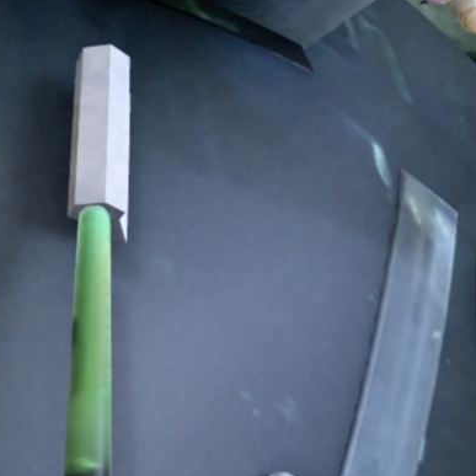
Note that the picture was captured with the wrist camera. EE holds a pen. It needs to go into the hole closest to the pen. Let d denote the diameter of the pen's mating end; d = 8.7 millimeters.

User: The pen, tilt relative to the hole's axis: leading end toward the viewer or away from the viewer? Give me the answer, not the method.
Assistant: away

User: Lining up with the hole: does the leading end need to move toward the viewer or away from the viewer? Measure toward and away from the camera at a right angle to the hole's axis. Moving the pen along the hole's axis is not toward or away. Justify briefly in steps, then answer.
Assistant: Leading end at (94, 212), hole at (96, 214)
Gap along the axis ≈ 3.5 mm
Pushed straight in, it lands at (95, 201)
Its miss has a component of 13.2 px toward the viewer
Scale that way ≈ 1.58 px/mm
Offset = 13.2 / 1.58 = 8.4 mm
Answer: away
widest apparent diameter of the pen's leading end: 29 px
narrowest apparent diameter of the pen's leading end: 19 px
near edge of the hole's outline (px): (96, 207)
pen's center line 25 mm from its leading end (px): (92, 283)
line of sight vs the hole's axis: 64°
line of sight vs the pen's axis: 44°
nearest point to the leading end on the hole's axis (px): (96, 225)
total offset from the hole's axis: 8.3 mm
